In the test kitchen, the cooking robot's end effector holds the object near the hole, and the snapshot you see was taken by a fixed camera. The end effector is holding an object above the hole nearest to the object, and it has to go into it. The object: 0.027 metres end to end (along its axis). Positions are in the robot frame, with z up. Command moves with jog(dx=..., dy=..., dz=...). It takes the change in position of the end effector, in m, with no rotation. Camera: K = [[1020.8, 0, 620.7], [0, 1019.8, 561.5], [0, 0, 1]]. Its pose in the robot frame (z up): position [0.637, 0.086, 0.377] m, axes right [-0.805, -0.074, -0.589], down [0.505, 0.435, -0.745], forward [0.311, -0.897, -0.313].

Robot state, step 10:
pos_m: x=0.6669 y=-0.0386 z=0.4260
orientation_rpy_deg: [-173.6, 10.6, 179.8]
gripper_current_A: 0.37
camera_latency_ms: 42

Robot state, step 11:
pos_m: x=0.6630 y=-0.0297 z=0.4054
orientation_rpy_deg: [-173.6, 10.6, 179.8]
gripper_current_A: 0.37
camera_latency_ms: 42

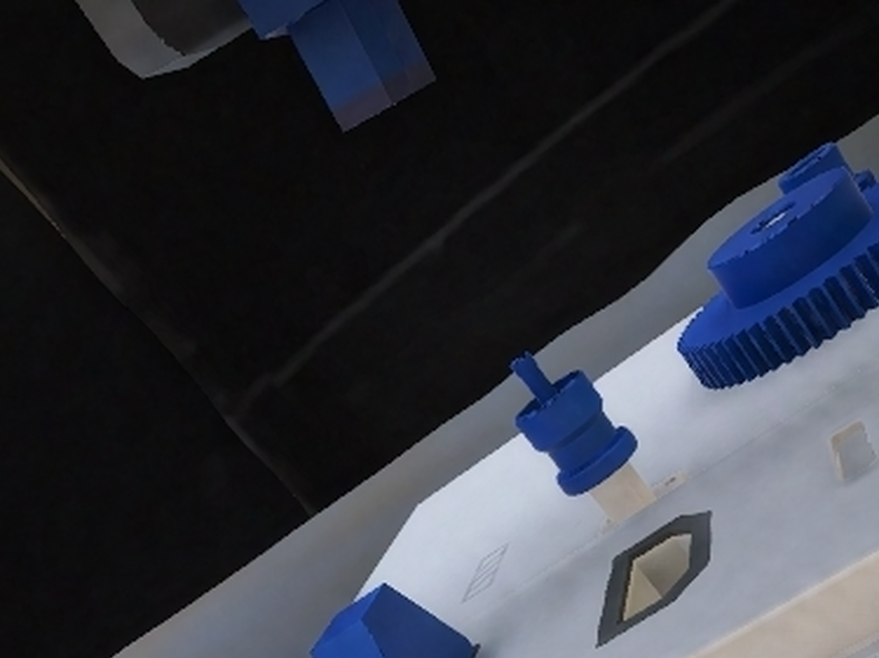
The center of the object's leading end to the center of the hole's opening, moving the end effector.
jog(dx=0.0069, dy=0.0058, dz=-0.0584)
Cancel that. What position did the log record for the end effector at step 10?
x=0.6669 y=-0.0386 z=0.4260
